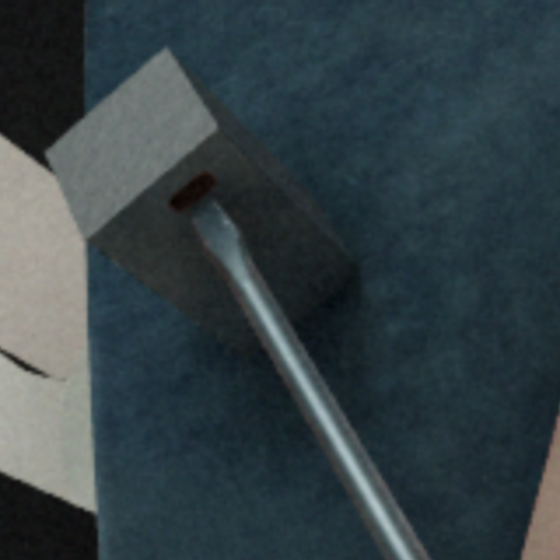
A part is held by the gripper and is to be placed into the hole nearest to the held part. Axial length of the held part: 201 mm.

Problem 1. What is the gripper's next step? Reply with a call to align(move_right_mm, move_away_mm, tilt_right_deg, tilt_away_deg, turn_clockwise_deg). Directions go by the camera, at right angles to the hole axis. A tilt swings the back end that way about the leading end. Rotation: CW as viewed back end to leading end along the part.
align(-0.2, -2.5, -1, 1, 0)
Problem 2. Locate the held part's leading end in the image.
[202, 207]
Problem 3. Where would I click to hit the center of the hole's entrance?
[192, 192]
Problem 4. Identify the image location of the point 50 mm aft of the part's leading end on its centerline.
[303, 376]
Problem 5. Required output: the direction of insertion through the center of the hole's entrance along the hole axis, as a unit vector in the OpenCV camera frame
[-0.44, -0.77, 0.46]
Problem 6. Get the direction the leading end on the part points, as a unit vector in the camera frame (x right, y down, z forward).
[-0.45, -0.76, 0.47]
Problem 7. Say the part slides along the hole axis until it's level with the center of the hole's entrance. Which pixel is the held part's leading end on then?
[197, 199]
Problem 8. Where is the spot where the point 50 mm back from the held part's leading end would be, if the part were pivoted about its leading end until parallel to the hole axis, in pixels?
[300, 379]
